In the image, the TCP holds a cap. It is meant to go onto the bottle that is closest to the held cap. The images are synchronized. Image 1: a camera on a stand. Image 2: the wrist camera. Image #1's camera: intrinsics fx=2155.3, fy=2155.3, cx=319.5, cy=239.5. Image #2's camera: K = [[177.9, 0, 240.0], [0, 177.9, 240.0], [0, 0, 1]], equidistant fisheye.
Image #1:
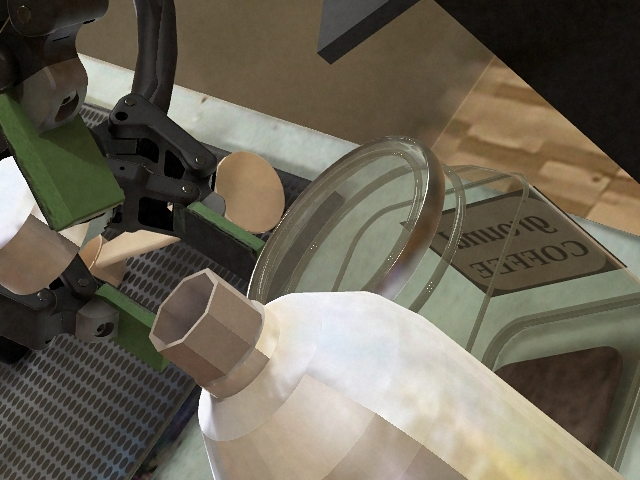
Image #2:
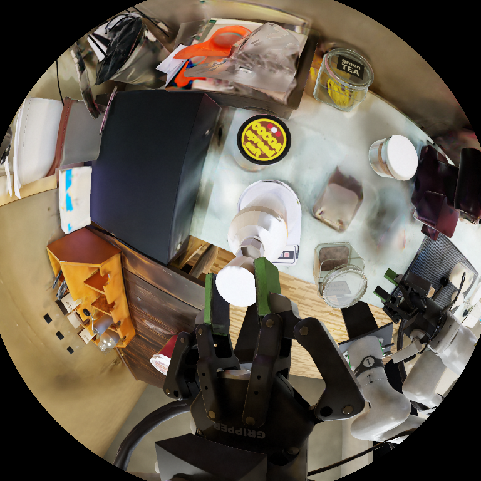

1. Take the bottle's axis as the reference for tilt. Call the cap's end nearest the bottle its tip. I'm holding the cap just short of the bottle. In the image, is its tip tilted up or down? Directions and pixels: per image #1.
Up

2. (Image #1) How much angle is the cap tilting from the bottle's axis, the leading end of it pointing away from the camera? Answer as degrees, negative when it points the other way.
9

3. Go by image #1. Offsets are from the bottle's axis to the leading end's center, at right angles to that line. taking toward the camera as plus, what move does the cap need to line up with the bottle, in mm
+3.4 mm
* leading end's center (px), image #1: (47, 241)
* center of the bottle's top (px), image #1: (182, 309)
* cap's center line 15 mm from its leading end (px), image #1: (6, 213)
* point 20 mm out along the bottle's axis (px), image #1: (129, 269)
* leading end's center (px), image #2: (245, 275)
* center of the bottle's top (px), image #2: (248, 256)
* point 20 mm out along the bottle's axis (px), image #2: (244, 266)
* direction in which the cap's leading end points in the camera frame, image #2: [0.36, -0.27, 0.89]
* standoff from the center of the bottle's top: 42.8 mm
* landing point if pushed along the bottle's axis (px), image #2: (254, 252)
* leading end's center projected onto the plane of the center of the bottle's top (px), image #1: (163, 326)

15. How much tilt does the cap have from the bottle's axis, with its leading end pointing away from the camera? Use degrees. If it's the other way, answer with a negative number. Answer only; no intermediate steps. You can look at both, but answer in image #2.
2
